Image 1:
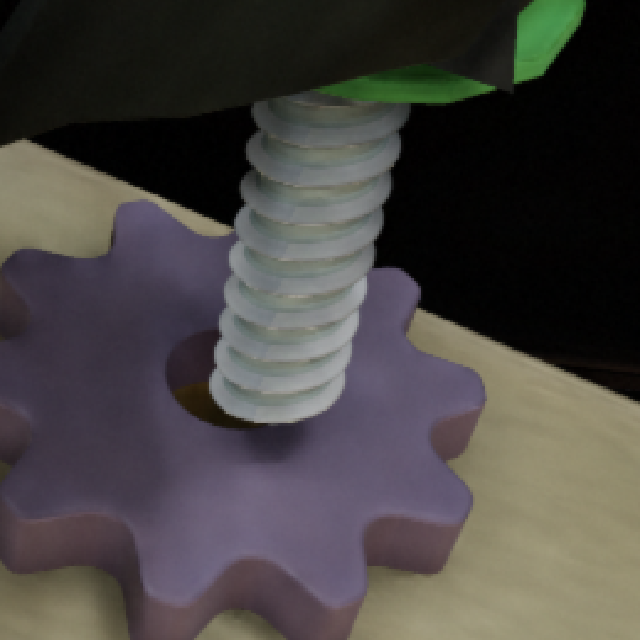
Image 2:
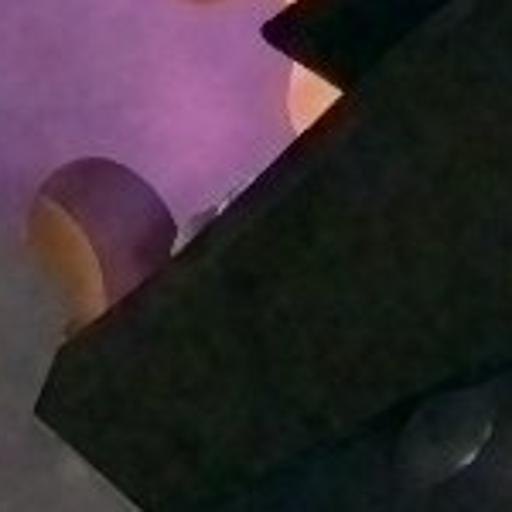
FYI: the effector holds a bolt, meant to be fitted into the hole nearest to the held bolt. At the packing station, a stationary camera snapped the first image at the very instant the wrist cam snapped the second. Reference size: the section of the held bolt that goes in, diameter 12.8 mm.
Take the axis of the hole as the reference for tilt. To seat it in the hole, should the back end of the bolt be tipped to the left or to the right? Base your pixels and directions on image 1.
right
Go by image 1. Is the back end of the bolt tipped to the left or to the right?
left
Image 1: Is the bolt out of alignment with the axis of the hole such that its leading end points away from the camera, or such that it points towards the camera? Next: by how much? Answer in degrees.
towards, 1 deg
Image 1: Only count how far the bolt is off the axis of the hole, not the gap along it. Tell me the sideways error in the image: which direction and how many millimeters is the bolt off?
Right, 4 mm
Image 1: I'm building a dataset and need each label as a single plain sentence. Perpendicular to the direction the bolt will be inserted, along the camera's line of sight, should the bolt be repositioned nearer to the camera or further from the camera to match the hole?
It should be repositioned further from the camera.
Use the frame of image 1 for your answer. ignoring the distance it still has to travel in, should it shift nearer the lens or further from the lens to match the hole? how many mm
further from the lens, 5 mm
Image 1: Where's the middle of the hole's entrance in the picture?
[232, 376]
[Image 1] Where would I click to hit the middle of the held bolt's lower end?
[267, 394]
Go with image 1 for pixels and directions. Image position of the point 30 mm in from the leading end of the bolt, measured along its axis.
[315, 147]
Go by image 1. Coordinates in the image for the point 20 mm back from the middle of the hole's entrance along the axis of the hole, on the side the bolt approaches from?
[270, 231]
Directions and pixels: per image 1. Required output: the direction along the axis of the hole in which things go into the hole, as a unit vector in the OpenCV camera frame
[-0.22, 0.74, 0.63]
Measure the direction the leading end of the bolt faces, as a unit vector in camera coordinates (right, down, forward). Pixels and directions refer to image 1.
[-0.16, 0.77, 0.62]
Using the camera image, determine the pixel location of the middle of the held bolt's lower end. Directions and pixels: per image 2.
[230, 290]
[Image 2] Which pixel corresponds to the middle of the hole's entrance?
[109, 258]
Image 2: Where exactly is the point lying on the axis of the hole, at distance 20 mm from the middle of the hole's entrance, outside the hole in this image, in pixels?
[323, 182]
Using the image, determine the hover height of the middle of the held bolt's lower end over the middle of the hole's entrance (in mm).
5 mm
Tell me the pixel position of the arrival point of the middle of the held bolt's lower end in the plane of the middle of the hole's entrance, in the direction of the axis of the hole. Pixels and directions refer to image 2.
[183, 306]
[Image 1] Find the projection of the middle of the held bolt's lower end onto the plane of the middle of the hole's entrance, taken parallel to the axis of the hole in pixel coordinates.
[258, 426]
